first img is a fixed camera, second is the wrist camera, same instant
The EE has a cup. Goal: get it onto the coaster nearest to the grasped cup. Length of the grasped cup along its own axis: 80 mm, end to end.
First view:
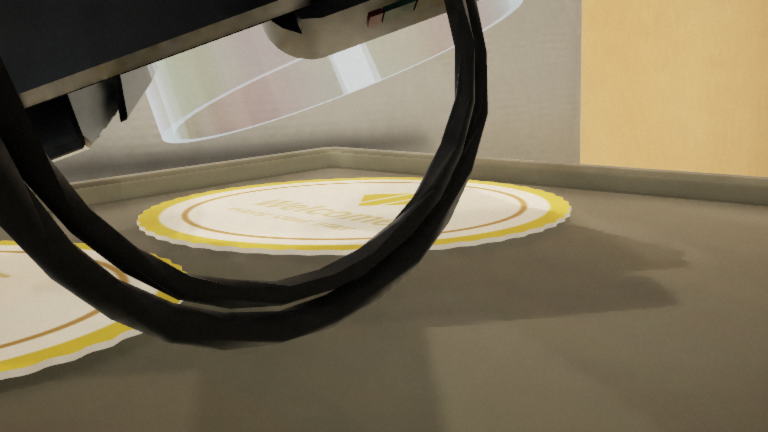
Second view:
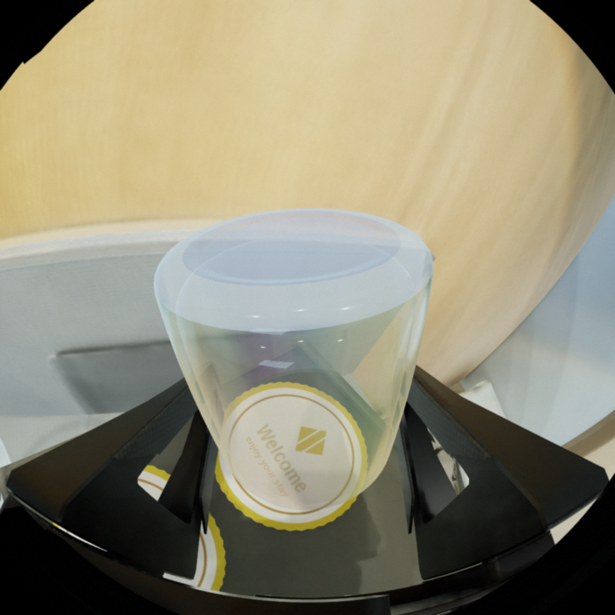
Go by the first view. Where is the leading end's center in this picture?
[344, 72]
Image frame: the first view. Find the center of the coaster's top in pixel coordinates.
[355, 206]
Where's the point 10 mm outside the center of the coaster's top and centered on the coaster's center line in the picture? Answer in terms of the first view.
[353, 153]
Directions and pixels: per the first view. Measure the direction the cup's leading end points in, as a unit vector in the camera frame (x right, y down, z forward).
[0.37, 0.93, 0.01]
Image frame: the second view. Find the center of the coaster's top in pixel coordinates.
[294, 451]
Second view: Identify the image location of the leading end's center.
[306, 428]
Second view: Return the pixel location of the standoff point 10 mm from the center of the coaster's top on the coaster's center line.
[299, 445]
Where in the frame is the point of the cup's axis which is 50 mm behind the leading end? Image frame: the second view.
[298, 335]
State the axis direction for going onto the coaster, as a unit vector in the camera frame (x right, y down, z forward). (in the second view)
[-0.28, 0.69, 0.67]
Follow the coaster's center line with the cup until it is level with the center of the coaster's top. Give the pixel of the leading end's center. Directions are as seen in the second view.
[292, 445]
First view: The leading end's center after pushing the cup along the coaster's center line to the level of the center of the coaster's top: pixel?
[348, 203]
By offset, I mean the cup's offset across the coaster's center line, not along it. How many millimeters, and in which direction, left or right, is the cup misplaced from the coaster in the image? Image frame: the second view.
0.9 mm, left
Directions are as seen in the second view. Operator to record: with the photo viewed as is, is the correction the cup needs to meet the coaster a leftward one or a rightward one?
Rightward
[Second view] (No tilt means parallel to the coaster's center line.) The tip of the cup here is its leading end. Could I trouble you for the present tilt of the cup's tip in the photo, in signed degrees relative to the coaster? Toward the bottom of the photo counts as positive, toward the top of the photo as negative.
+11.3°
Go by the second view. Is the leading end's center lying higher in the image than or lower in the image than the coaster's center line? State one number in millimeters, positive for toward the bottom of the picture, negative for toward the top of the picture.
-3.1
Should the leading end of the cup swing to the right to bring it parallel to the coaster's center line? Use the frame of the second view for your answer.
no
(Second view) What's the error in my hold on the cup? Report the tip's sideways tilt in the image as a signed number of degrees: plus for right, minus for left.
18.6°
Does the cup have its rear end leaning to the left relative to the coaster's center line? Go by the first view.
yes
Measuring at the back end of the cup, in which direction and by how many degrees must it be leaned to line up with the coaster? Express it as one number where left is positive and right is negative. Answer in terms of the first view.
-19.7°
